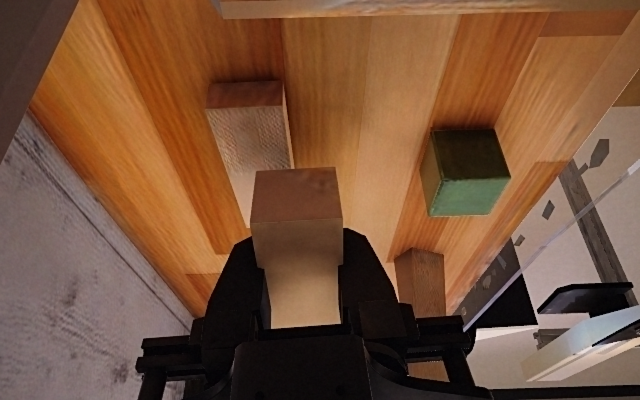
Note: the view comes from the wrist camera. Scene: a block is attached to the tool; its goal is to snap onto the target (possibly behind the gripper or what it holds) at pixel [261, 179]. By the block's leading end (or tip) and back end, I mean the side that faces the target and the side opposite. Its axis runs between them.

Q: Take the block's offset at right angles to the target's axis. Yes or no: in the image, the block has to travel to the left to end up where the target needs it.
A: Yes
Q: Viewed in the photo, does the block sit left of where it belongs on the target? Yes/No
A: No
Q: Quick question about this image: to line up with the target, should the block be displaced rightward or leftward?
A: It should be displaced leftward.
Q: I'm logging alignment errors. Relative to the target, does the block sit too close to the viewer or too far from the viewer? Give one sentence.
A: It sits too close to the viewer.
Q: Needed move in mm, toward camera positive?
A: -7.4 mm
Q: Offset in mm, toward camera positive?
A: 7.4 mm
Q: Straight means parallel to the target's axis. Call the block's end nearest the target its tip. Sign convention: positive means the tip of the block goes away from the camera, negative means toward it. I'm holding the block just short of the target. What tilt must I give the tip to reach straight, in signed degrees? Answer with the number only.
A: -18.7
